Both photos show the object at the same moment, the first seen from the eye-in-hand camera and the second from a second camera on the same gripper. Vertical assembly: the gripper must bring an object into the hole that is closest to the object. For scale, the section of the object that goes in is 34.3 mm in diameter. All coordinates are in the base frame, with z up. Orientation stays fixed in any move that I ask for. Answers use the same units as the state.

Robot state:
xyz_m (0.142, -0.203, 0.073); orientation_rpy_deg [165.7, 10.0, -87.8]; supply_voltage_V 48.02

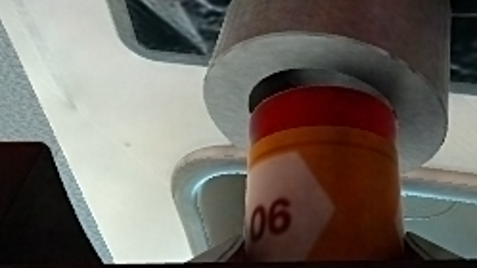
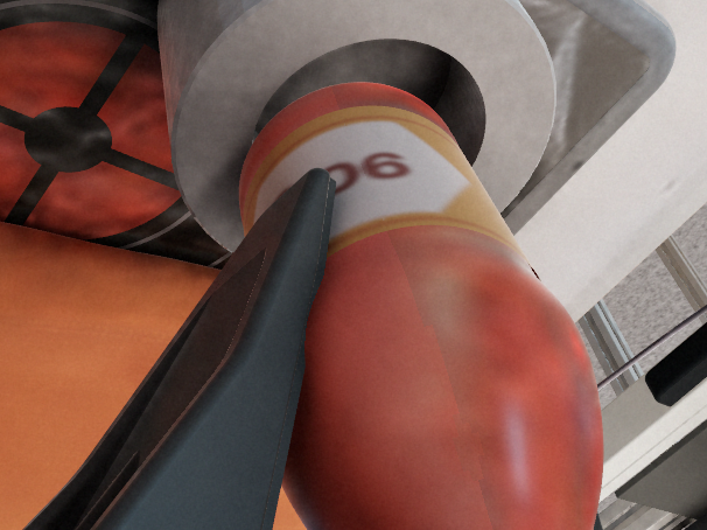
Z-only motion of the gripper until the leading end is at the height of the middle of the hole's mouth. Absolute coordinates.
(0.142, -0.203, 0.069)
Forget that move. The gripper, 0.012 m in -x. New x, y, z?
(0.130, -0.203, 0.073)
